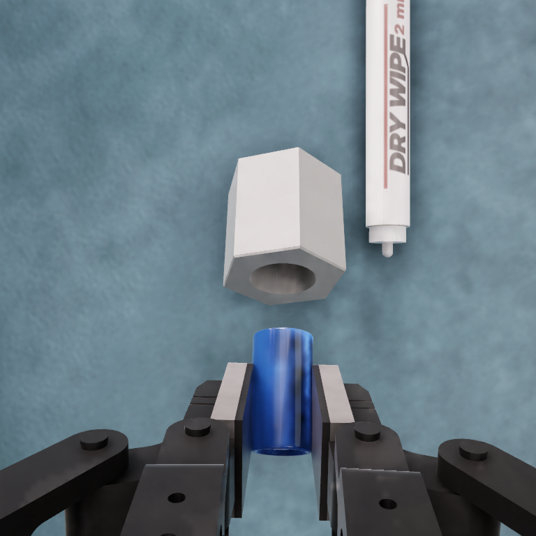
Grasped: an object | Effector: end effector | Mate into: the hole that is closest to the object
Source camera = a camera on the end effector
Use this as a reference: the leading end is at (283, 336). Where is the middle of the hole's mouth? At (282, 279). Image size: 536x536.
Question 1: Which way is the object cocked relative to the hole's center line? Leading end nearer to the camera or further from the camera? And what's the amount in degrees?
Nearer, 4.5°
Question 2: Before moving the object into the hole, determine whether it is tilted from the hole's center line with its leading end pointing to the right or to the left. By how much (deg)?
Right, 0.6°
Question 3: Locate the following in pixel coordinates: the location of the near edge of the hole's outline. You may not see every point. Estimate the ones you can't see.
(282, 263)
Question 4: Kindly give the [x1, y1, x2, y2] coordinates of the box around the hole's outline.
[249, 263, 316, 294]
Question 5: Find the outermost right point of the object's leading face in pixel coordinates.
(313, 337)
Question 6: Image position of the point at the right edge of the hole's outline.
(316, 279)
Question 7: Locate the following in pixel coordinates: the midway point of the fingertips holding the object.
(281, 409)
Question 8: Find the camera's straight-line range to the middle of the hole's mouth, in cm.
16.7 cm
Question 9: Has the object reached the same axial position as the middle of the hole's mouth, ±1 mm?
No
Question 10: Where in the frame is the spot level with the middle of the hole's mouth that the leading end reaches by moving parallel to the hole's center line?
(283, 280)
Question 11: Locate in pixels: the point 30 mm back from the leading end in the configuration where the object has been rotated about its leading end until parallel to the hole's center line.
(282, 450)
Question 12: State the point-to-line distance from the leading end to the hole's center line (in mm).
0.6 mm
